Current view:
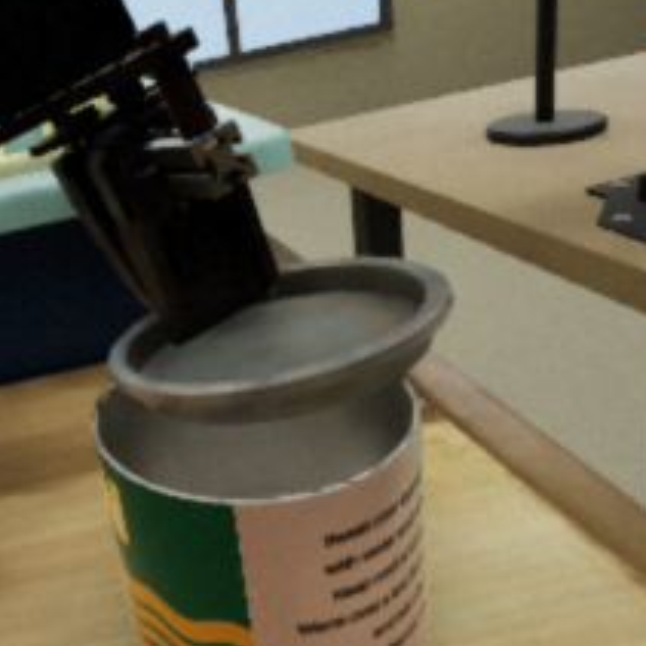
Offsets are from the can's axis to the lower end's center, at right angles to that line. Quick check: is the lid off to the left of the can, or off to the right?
It's off to the right.
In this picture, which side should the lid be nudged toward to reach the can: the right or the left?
It should be nudged toward the left.
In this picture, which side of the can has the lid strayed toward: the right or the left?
It has strayed toward the right.
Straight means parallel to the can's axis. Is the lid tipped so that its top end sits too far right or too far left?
left
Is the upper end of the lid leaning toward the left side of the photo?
Yes
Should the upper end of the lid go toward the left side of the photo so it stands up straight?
No
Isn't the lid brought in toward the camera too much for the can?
No
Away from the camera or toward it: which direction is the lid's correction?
Toward the camera.
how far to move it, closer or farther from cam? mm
closer, 4.1 mm
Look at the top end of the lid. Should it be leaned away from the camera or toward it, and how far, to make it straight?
Toward the camera, 6 degrees
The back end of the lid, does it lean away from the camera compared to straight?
Yes
